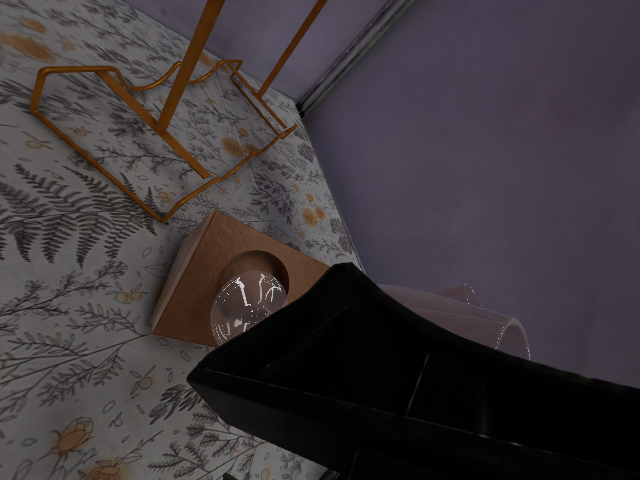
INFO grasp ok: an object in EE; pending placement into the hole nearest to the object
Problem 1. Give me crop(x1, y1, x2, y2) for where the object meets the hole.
crop(180, 210, 370, 400)
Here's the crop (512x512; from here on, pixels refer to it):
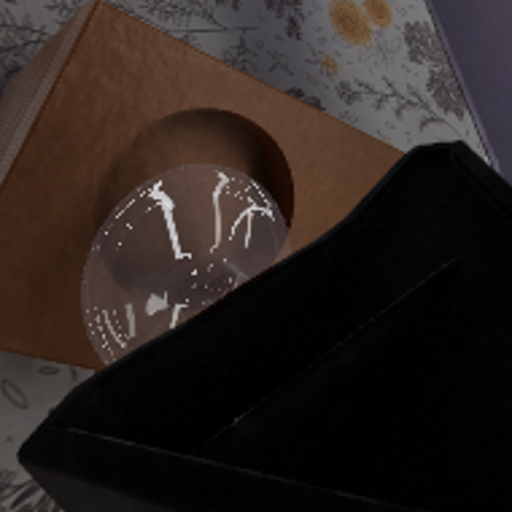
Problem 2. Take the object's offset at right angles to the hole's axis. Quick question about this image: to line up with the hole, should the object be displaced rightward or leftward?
It should be displaced rightward.
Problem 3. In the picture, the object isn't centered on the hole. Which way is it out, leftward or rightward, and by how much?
Leftward, 11 mm
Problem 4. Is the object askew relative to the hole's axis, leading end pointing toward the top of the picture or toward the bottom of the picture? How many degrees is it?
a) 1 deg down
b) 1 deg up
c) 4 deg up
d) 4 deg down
d
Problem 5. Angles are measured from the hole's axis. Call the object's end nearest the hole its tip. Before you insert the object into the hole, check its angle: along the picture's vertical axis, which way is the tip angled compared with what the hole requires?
Down
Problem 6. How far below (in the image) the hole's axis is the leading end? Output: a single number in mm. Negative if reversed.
14
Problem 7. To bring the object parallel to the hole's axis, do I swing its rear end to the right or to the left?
Left
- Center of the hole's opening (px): (202,209)
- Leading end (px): (195,274)
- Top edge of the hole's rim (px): (201,108)
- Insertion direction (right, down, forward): [-0.54, -0.03, 0.84]
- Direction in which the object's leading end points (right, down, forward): [-0.65, 0.04, 0.76]
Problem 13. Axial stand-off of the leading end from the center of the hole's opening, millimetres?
Can't tell exactly at this size: about 3 to 30 mm. A closer look would settle it.
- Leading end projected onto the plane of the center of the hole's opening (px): (172,253)
